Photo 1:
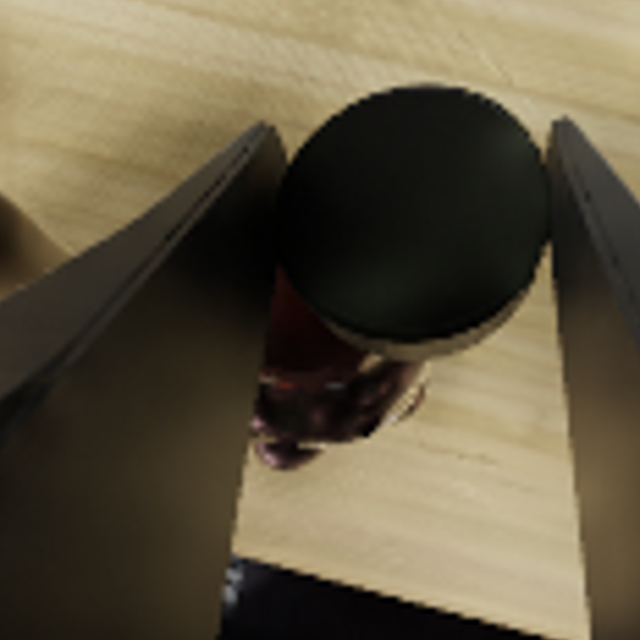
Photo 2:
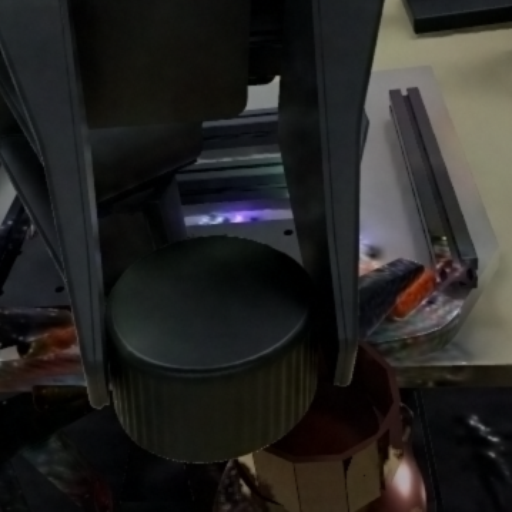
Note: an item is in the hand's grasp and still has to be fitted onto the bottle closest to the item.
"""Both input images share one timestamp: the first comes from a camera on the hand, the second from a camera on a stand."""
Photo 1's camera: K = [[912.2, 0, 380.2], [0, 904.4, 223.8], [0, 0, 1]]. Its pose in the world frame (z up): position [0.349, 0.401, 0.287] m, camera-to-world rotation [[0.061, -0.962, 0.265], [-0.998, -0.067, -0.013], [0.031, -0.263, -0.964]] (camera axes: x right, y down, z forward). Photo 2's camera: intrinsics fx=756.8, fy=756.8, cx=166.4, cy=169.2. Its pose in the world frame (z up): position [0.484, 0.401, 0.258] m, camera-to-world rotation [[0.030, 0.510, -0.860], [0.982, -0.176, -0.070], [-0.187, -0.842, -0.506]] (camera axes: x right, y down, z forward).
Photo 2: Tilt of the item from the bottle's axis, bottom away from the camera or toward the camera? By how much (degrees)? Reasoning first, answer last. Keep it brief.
If it were straight, the item would be seen about 43° from end-on
It's seen about 45° from end-on
Its upper end leans 45 - 43 = 2° away from the camera, so its bottom points toward the camera
Answer: toward, 2°
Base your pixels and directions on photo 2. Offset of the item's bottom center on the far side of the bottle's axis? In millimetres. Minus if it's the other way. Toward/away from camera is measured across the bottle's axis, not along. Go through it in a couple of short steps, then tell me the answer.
Photo 2: bottom at (216, 384), bottle at (311, 390)
Photo 1: bottom at (416, 235), bottle at (301, 278)
Let g be the gap along the axis, d the offset away from photo 2's camera, and s the offset to the right in photo 2
s ≈ -17.6 mm
In photo 2 it looks 2.4 mm out along the axis: 0.67 g + 0.74 d + 0.06 s = 2.4
In photo 1 it looks 2.0 mm out along the axis: 0.21 g - 0.92 d + 0.32 s = 2.0
Solving: g = 11.4 mm, d = -5.7 mm
Answer: -5.7
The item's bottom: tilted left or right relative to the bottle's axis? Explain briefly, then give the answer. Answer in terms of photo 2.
Bottom at (216, 384)
20 mm back along its center line: (213, 299)
If it were straight, that would be at (198, 303)
The difference has a component of 15.1 px right
At about 5.82 px/mm, that's 15.1 / 5.82 = 2.6 mm
Its upper end leans asin(2.6 / 20) = 7° that way, so its bottom points left
Answer: left
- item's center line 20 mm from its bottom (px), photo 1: (406, 201)
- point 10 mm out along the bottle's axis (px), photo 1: (298, 264)
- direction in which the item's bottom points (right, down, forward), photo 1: [0.10, 0.24, 0.97]
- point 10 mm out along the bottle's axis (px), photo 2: (307, 354)
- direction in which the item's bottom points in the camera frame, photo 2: [0.06, 0.87, 0.48]
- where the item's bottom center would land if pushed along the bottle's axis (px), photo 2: (226, 426)
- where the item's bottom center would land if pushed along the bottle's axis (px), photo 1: (411, 252)
